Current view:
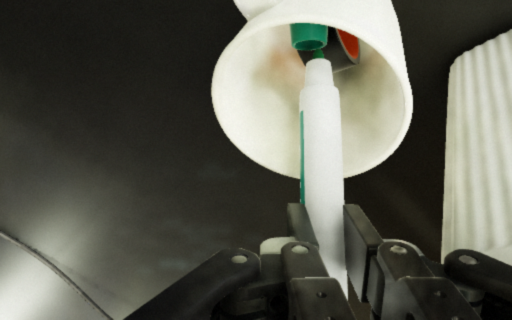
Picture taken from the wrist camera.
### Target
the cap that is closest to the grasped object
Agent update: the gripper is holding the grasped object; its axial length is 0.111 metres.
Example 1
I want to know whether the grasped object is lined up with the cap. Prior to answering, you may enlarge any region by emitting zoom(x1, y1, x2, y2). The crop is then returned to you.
zoom(260, 10, 390, 140)
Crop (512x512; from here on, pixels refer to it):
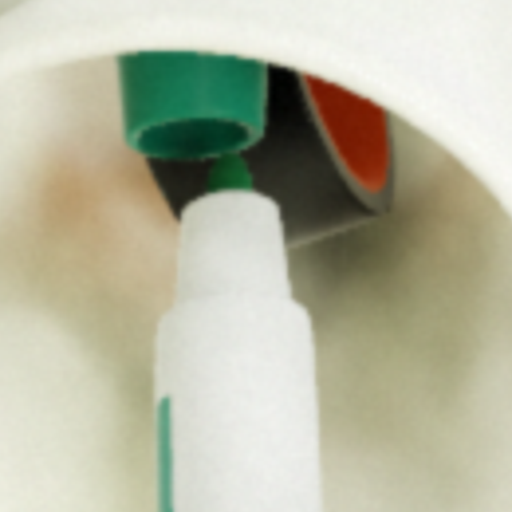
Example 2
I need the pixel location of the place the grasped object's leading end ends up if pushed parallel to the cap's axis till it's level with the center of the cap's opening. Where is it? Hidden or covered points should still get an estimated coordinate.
(228, 128)
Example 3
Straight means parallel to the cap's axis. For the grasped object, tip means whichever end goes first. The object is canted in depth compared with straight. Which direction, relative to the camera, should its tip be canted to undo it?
Toward the camera
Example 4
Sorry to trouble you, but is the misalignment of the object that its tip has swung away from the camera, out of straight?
Yes
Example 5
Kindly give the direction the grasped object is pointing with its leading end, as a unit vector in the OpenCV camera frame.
[0.02, -0.96, 0.27]
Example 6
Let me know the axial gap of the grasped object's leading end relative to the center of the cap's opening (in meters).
0.0036
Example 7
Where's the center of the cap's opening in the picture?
(193, 138)
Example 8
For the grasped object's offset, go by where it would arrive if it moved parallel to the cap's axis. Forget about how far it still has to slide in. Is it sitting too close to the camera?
Yes
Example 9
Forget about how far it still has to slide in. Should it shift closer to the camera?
No
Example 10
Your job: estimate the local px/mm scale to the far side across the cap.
2.8
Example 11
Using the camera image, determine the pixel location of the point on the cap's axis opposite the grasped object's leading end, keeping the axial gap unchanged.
(193, 167)
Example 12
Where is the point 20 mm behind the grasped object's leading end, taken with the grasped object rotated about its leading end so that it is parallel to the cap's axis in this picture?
(228, 328)
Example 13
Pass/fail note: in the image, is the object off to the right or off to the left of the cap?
Off to the right
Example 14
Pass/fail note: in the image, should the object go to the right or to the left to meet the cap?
To the left
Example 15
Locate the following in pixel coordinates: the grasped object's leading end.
(228, 158)
